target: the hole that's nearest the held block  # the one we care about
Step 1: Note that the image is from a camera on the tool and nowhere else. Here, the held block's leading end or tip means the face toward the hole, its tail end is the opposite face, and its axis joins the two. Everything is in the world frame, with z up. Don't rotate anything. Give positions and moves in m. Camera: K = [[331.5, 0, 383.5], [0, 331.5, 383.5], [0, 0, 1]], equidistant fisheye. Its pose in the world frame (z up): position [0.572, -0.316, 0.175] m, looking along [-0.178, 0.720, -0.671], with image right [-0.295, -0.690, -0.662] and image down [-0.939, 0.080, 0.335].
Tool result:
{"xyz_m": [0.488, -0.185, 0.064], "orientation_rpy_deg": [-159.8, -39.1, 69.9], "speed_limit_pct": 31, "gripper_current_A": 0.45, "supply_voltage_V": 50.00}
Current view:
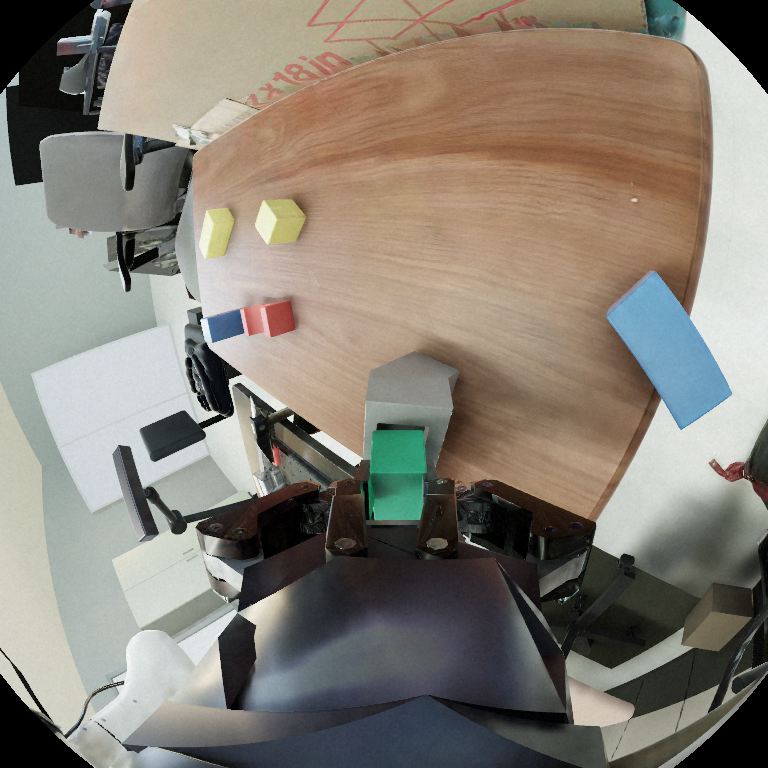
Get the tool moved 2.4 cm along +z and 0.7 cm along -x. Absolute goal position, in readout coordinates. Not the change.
[0.481, -0.185, 0.088]
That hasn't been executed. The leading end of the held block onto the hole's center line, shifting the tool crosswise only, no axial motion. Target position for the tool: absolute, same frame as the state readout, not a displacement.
[0.487, -0.184, 0.064]
